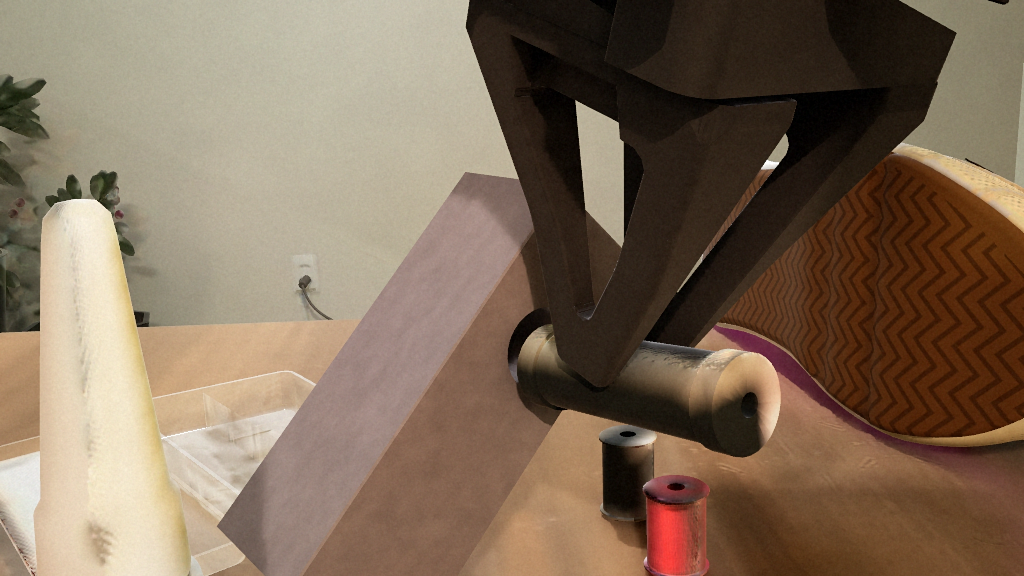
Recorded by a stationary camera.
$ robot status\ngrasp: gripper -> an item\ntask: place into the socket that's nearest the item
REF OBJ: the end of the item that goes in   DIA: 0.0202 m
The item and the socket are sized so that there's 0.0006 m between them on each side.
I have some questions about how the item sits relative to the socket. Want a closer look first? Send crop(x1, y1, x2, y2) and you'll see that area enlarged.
crop(400, 180, 750, 530)
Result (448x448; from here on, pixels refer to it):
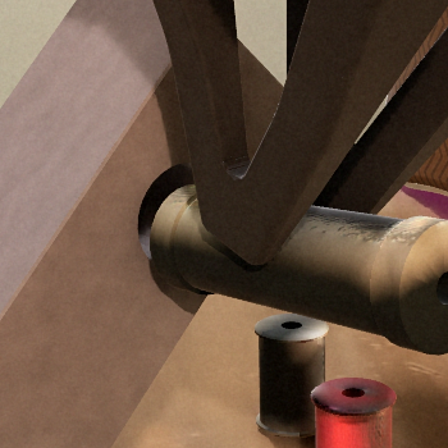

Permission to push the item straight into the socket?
No. Tilt the item's rear end 5.7° down in the image, pivoting on its leading end. Move the item 3.1 mm up in the image and 1.3 mm away from the camera. Then slide it straight in.

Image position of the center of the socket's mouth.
(182, 216)

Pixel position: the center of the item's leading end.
(190, 236)

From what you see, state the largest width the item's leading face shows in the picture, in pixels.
107 px

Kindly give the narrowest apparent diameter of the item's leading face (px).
81 px

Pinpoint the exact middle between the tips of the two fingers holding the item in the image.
(279, 234)

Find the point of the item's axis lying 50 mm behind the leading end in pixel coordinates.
(387, 276)

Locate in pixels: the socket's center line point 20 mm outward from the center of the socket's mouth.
(248, 240)

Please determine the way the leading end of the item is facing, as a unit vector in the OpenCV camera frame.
[-0.60, -0.07, 0.80]

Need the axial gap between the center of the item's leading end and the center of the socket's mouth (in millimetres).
5.6 mm

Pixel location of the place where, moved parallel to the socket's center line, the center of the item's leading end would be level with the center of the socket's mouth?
(172, 230)

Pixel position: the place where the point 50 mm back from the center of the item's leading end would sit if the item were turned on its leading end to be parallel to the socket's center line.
(379, 306)
